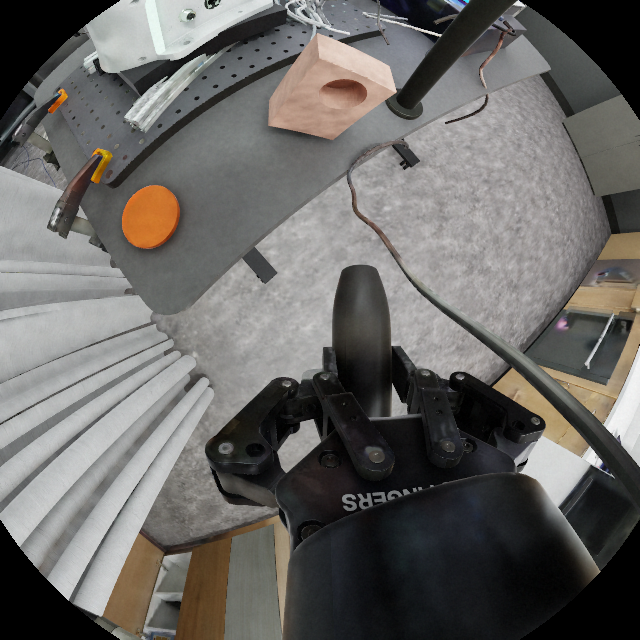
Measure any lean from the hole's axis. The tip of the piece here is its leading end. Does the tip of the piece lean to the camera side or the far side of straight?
It leans to the far side, by 16.5°.
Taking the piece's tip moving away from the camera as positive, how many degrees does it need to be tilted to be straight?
-16.5°
